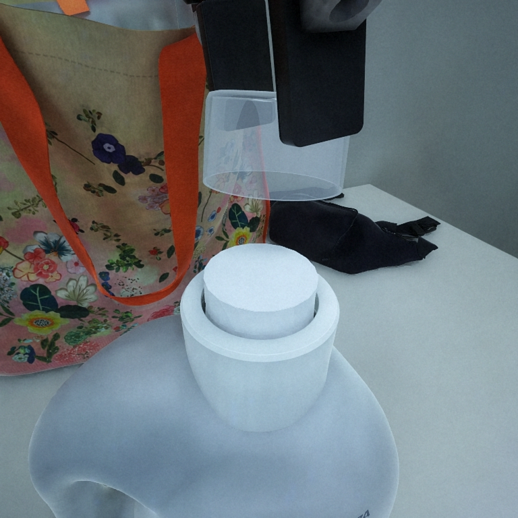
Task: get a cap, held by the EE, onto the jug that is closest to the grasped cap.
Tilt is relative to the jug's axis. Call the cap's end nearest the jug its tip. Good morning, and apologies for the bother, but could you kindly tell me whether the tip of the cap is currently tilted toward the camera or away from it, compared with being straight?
Toward
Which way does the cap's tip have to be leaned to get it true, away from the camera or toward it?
Away
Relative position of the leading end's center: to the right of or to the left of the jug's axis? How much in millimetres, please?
2.2 mm right
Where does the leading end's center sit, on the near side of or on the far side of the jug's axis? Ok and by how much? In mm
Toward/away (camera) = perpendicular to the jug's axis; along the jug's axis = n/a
12.1 mm to the far side
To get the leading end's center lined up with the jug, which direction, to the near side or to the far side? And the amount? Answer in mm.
12.1 mm to the near side
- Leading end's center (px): (272, 184)
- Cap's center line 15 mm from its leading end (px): (276, 136)
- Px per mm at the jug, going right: 2.9
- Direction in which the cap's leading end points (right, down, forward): [-0.06, 0.91, 0.40]
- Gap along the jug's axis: 27.8 mm
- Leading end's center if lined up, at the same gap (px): (264, 198)
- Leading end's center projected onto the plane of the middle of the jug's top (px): (268, 253)
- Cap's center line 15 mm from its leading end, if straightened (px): (275, 137)
